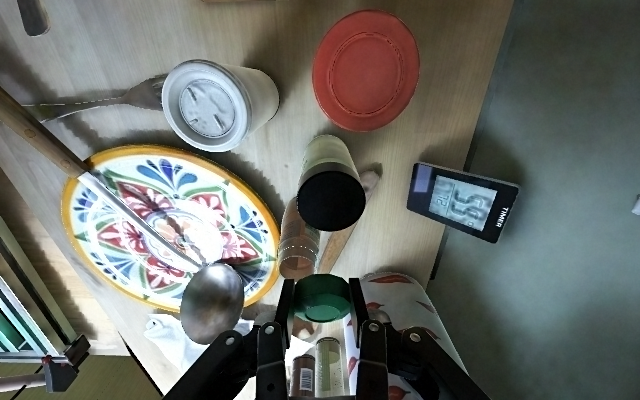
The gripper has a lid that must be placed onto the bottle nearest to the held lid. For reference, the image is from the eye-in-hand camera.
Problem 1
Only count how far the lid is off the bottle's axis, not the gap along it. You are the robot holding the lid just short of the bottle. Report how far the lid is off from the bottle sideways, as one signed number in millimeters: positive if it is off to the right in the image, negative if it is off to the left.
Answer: +20 mm

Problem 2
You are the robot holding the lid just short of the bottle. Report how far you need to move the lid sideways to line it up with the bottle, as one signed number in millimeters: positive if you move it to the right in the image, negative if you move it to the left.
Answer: -20 mm

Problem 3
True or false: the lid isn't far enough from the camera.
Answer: True

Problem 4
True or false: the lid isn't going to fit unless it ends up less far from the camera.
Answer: False

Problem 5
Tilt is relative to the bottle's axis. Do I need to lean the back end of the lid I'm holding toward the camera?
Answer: Yes.

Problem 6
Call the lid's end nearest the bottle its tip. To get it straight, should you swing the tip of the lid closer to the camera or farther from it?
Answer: farther

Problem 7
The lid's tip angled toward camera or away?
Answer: toward
